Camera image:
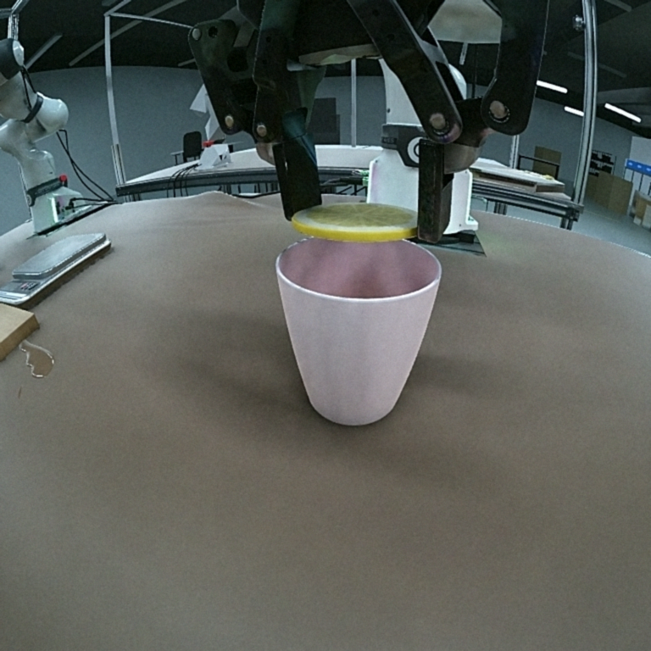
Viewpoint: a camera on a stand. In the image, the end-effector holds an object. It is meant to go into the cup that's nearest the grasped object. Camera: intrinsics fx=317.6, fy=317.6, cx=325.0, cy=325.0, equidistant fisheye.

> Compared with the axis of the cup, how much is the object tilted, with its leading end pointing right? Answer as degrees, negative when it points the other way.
1
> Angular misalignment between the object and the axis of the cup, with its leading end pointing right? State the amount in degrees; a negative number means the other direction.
1
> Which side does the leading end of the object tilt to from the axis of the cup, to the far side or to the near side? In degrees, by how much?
3° to the near side
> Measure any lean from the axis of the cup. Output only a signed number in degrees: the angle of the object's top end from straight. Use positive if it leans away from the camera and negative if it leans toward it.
3
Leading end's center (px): [359, 222]
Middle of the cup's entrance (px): [359, 258]
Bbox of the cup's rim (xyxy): [278, 232, 438, 298]
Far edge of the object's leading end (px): [359, 209]
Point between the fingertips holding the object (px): [362, 226]
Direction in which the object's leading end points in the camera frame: [0.03, 0.84, 0.54]
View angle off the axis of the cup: 67°
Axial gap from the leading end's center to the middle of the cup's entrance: 16.5 mm
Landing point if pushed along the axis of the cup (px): [358, 257]
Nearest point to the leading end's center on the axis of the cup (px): [360, 223]
